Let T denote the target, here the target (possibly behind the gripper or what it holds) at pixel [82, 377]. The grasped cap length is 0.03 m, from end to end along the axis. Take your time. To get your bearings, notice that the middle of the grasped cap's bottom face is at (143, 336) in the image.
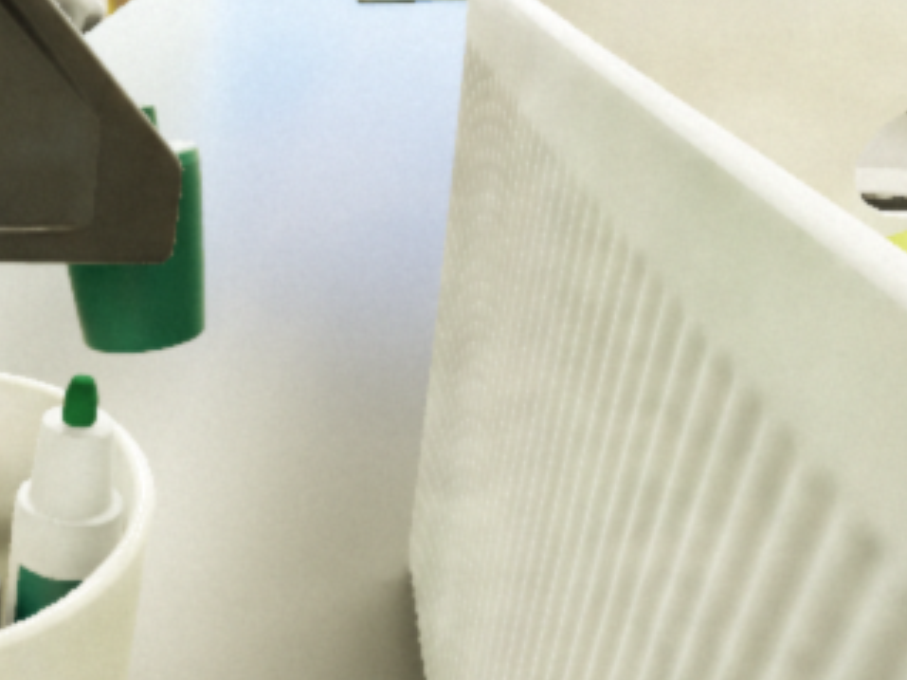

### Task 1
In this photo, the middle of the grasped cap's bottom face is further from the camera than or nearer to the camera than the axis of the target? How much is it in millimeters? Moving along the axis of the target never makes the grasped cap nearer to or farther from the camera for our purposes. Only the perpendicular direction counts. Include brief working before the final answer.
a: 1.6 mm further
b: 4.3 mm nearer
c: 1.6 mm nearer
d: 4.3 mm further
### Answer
Lower end at (143, 336), target at (82, 377)
Gap along the axis ≈ 7.1 mm
Pushed straight on, it lands at (142, 382)
Its miss has a component of 5.0 px nearer to the camera
Scale that way ≈ 3.14 px/mm
Offset = 5.0 / 3.14 = 1.6 mm
Answer: c

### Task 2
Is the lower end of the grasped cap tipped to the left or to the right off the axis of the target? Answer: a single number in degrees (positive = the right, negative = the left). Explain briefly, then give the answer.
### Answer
Lower end at (143, 336)
10 mm back along its center line: (136, 264)
If it were straight, that would be at (145, 267)
The difference has a component of 8.9 px to the left
At about 7.48 px/mm, that's 8.9 / 7.48 = 1.2 mm
Its upper end leans asin(1.2 / 10) = 7° that way, so its lower end points to the right
Answer: +7

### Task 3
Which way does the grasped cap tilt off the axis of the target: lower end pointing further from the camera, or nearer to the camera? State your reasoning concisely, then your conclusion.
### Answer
Lower end at (143, 336)
10 mm back along its center line: (136, 264)
If it were straight, that would be at (145, 267)
The difference has a component of 4.1 px further from the camera
At about 2.67 px/mm, that's 4.1 / 2.67 = 1.5 mm
Its upper end leans asin(1.5 / 10) = 9° that way, so its lower end points nearer to the camera
Answer: nearer

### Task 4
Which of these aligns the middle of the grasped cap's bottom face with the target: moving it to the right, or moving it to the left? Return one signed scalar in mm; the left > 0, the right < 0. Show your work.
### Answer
Lower end at (143, 336), target at (82, 377)
Gap along the axis ≈ 7.1 mm
Pushed straight on, it lands at (142, 382)
Its miss has a component of 60.1 px to the right
Scale that way ≈ 6.92 px/mm
Offset = 60.1 / 6.92 = 8.7 mm
Answer: +8.7
